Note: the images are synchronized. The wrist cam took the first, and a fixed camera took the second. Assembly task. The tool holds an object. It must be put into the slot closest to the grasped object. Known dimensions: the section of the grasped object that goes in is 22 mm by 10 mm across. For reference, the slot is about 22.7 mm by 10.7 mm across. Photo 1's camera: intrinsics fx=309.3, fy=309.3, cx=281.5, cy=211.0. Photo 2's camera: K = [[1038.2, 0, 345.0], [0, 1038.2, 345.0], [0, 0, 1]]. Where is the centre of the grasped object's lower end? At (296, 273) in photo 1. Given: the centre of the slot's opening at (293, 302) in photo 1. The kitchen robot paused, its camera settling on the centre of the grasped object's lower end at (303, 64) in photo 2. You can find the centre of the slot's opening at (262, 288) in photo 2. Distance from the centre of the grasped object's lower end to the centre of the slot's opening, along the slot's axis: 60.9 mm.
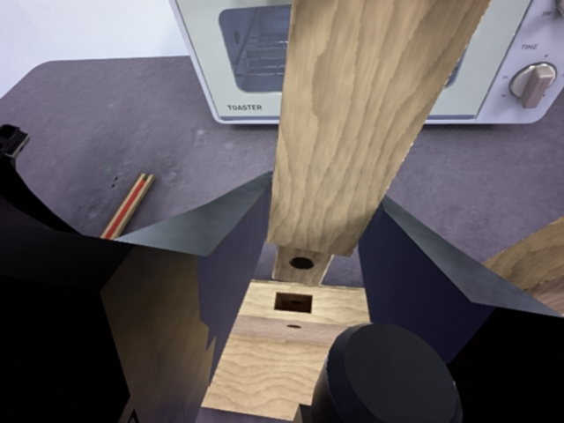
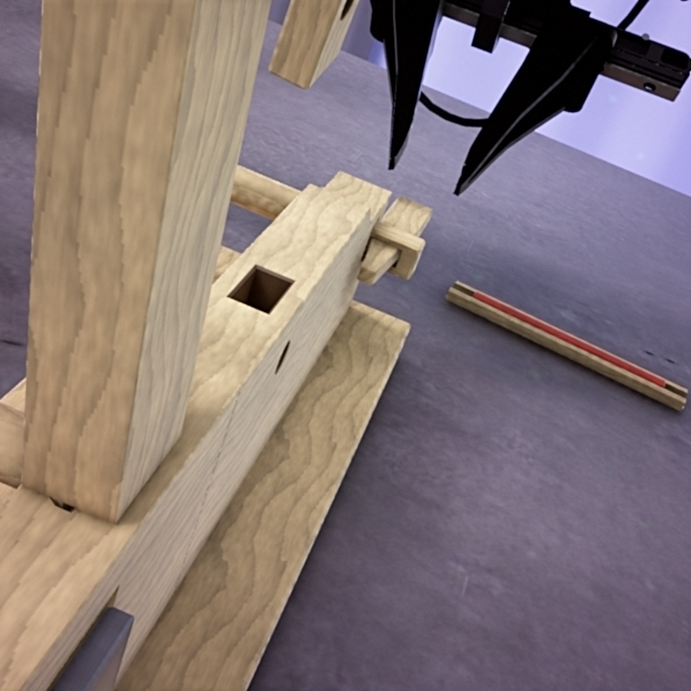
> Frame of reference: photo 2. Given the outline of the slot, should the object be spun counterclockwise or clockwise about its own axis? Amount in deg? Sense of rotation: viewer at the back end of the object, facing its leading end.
0°
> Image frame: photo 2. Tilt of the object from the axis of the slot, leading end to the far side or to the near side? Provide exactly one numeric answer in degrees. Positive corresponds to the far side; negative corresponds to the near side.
13
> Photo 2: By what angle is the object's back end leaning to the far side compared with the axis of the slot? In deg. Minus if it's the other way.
-13
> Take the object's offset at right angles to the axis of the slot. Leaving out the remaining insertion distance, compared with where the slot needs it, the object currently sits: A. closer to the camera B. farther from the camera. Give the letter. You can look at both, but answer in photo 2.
A
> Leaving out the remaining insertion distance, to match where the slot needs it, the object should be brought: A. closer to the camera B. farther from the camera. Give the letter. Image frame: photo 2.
B
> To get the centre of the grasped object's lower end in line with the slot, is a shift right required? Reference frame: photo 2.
yes
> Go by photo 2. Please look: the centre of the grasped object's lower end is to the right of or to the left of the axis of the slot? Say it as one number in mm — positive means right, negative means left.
-6.8
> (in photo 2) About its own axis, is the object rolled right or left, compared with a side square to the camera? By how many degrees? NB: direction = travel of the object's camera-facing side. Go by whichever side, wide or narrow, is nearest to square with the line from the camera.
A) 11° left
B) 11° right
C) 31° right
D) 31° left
A
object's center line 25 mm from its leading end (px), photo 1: (305, 245)
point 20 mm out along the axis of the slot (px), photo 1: (289, 291)
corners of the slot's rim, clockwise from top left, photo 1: (276, 292), (312, 295), (310, 313), (274, 309)
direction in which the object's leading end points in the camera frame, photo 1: [-0.10, 0.61, 0.79]
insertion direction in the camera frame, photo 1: [0.13, 0.55, 0.82]
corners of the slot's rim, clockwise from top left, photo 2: (256, 264), (294, 280), (268, 313), (227, 296)
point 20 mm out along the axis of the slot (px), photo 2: (284, 220)
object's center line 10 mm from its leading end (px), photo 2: (317, 25)
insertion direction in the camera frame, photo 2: [-0.31, 0.82, 0.47]
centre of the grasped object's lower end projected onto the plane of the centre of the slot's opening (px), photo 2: (233, 292)
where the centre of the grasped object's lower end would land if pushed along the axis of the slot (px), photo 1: (305, 311)
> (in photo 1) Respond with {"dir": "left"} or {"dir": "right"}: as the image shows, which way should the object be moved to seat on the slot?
{"dir": "left"}
